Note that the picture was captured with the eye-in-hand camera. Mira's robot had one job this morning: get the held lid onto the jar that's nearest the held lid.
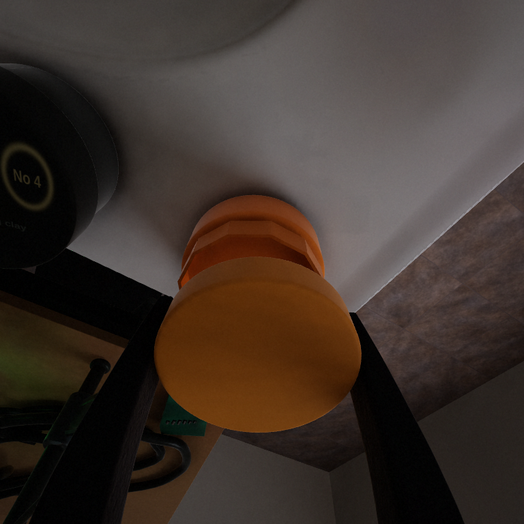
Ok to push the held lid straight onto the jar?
Not yet. Swing the held lid's tail end 6.3° further from the camera, pivoting on its leading end. Move the held lid 4 mm to the left and 3 mm nearer to the camera. Then push it straight on.
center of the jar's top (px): [251, 297]
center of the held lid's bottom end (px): [258, 337]
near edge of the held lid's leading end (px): [264, 255]
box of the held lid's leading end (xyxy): [166, 255, 350, 400]
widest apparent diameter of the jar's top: 147 px
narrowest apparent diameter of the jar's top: 112 px
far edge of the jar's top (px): [248, 347]
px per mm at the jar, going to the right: 2.2
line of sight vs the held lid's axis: 41.0°
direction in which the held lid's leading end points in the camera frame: [0.01, -0.46, 0.89]
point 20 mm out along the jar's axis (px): [248, 329]
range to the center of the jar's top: 14.3 cm
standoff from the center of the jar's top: 21 mm
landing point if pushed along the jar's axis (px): [260, 302]
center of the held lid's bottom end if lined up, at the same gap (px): [248, 332]
